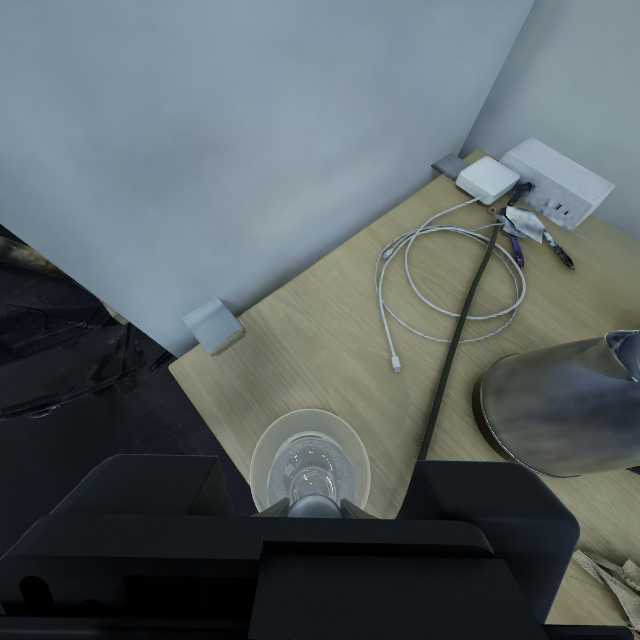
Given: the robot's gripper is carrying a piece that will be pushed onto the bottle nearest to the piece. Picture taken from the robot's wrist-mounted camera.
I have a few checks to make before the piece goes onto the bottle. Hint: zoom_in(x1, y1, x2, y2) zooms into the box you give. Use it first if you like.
zoom_in(240, 450, 390, 600)
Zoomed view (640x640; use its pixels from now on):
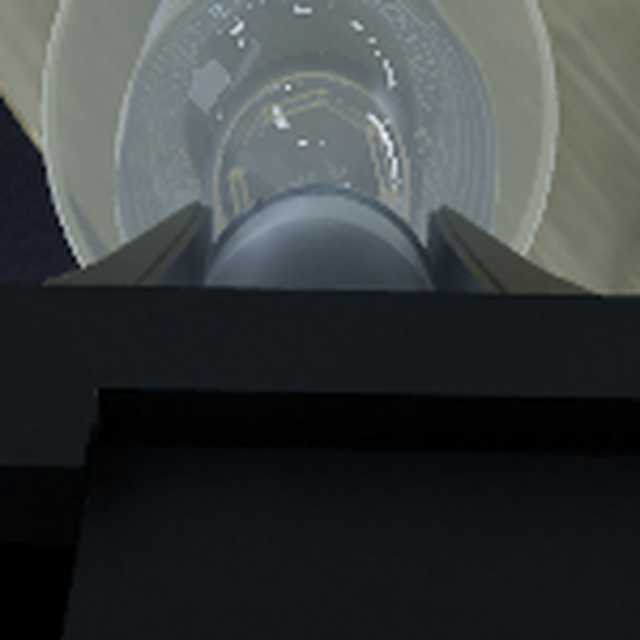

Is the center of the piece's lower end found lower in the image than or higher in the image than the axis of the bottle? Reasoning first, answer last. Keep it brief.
Leading end at [317, 334], bottle at [313, 187]
Gap along the axis ≈ 19.9 mm
Pushed straight on, it lands at [314, 297]
Its miss has a component of 109.4 px toward the bottom of the picture
Scale that way ≈ 9.48 px/mm
Offset = 109.4 / 9.48 = 11.5 mm
So: lower
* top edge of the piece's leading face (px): [318, 181]
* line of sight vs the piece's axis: 15°
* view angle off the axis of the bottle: 6°
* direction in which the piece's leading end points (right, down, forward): [-0.01, 0.36, 0.93]
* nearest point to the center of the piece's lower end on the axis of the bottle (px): [316, 209]
